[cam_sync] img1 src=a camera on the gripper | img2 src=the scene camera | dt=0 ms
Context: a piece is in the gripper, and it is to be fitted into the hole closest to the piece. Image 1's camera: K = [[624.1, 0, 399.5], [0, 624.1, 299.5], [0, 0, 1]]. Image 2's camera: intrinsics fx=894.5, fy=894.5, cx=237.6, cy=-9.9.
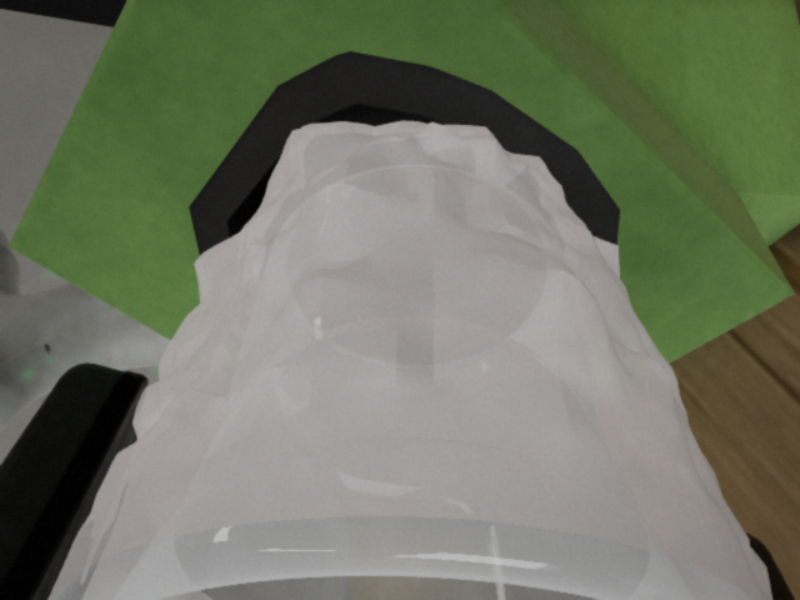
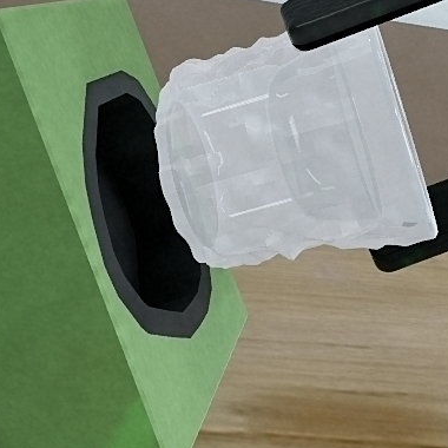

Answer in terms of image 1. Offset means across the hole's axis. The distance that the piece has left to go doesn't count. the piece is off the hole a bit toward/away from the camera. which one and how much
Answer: toward, 8.9 mm

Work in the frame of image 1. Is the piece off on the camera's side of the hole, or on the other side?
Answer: the camera's side

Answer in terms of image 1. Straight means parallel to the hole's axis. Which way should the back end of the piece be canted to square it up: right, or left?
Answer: It should be canted left.

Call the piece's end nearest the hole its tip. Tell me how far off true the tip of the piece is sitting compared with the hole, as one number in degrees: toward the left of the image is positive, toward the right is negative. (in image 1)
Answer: 4.8°

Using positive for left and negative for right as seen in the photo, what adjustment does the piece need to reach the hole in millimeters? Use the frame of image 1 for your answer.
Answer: +1.4 mm
